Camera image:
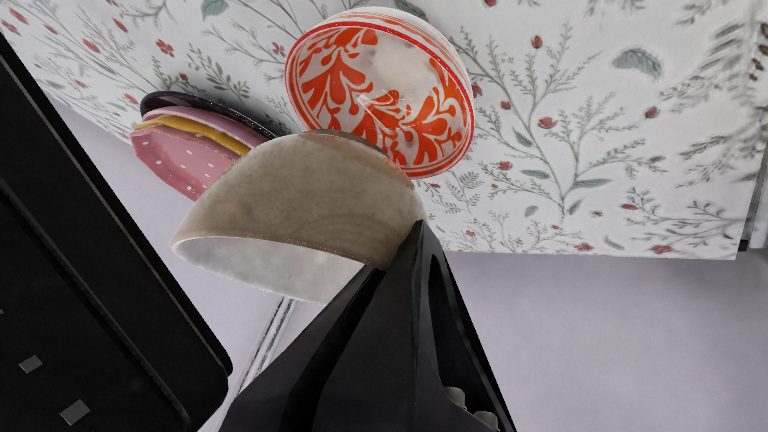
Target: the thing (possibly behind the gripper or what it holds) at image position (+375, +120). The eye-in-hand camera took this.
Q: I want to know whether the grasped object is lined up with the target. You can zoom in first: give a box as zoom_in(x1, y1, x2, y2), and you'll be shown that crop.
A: zoom_in(230, 0, 620, 390)
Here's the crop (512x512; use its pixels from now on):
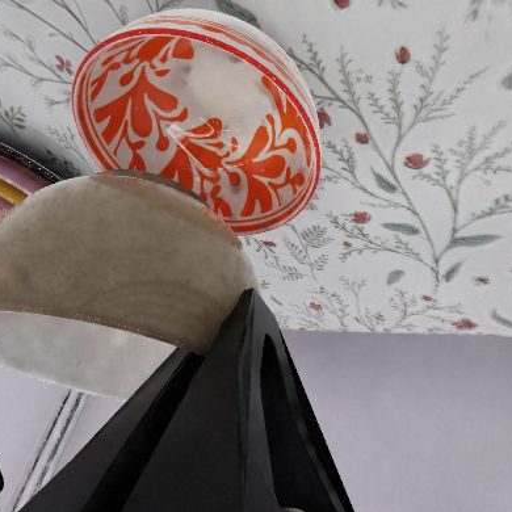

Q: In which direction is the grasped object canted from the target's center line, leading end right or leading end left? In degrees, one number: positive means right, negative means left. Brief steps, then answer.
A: Leading end at (147, 217)
50 mm back along its center line: (117, 331)
If it were straight, that would be at (95, 325)
The difference has a component of 22.7 px right
At about 2.79 px/mm, that's 22.7 / 2.79 = 8.1 mm
Its rear end leans asin(8.1 / 50) = 9° that way, so its leading end points left
Answer: -9

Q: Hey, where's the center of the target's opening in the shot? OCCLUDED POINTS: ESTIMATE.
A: (191, 158)

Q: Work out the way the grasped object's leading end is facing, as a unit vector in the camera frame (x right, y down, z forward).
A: [0.16, -0.90, 0.41]

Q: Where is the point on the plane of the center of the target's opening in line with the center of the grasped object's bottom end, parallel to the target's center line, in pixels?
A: (177, 154)

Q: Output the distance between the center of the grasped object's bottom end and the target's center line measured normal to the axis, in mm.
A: 6.8 mm
